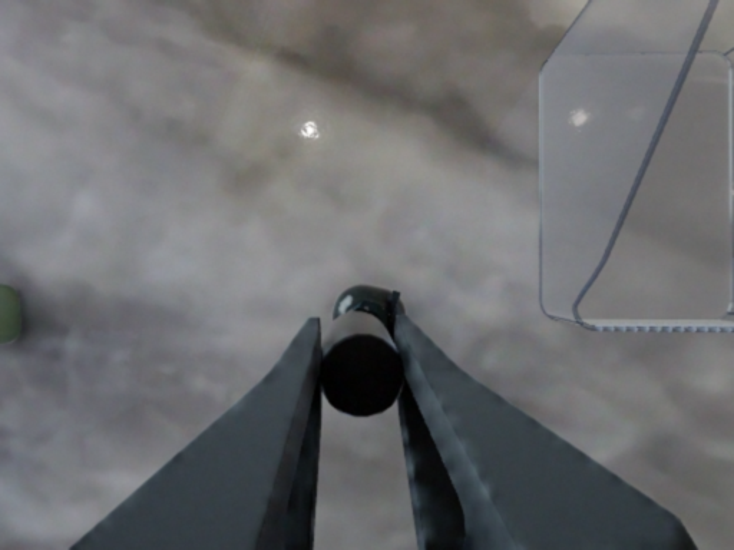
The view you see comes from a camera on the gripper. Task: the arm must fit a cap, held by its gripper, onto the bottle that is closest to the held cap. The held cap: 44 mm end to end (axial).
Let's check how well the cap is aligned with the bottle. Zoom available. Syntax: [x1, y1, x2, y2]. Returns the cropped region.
[270, 240, 420, 390]
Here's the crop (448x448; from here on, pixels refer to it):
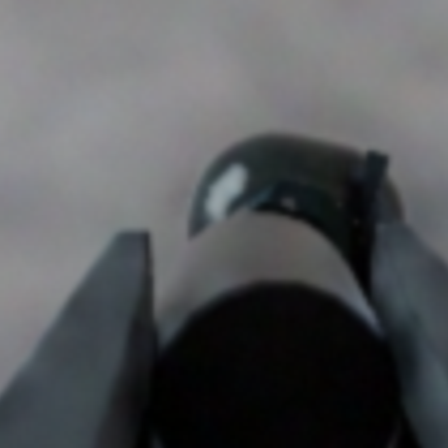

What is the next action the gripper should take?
Tilt the cap's rear end 6° left, pivoting on its leading end. Shift the cap 1.4 mm right and 3.0 mm toward the top of the picture. Then guide it straight on.
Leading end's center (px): [258, 309]
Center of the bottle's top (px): [274, 276]
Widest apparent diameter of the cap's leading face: 199 px
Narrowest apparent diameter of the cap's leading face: 194 px
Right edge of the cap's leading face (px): [356, 308]
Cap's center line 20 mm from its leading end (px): [265, 345]
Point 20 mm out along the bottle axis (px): [260, 304]
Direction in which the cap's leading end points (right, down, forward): [-0.05, -0.01, 1.00]
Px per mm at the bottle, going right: 9.3

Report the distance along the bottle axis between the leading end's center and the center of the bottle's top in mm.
Can't tell exactly from nearly end-on: roughly 0 to 8 mm. A look from the side would help.
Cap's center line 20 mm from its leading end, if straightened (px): [241, 343]
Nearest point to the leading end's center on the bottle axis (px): [272, 281]
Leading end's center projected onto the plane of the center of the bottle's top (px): [261, 304]
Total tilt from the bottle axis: 6°
